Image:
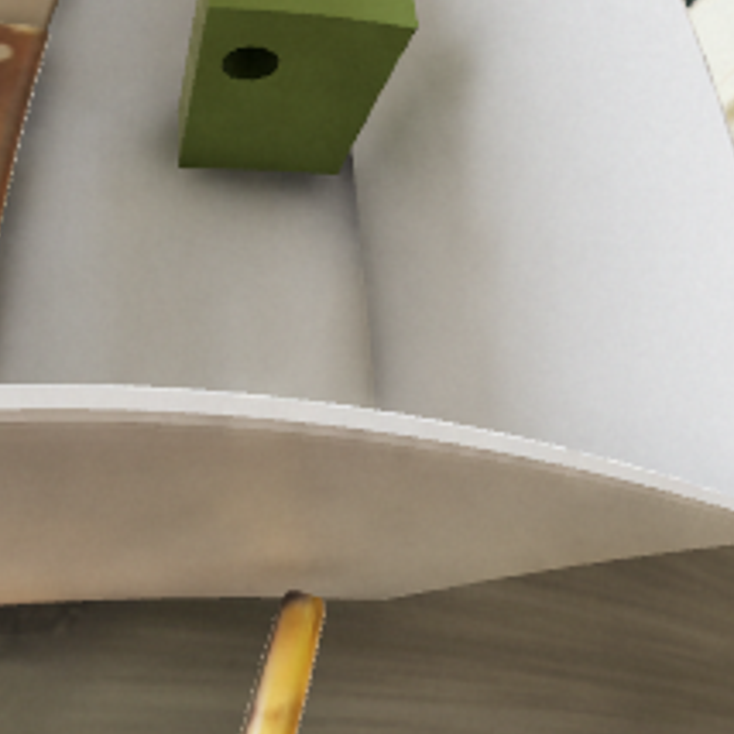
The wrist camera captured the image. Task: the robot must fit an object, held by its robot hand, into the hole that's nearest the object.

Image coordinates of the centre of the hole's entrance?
[250, 63]
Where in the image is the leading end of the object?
[305, 596]
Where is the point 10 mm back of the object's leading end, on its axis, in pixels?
[289, 654]
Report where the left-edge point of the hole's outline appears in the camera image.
[220, 66]
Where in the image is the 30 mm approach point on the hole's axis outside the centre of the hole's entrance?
[256, 171]
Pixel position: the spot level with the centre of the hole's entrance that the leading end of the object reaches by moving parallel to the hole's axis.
[269, 63]
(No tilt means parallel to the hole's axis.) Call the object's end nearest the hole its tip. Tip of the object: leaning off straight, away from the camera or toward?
Away
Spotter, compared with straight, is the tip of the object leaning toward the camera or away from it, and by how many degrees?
Away from the camera, 7°
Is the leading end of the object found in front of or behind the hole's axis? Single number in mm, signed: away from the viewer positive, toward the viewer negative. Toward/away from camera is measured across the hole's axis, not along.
0.4
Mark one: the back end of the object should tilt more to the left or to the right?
right
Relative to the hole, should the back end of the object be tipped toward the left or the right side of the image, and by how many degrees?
Toward the right side, 18 degrees
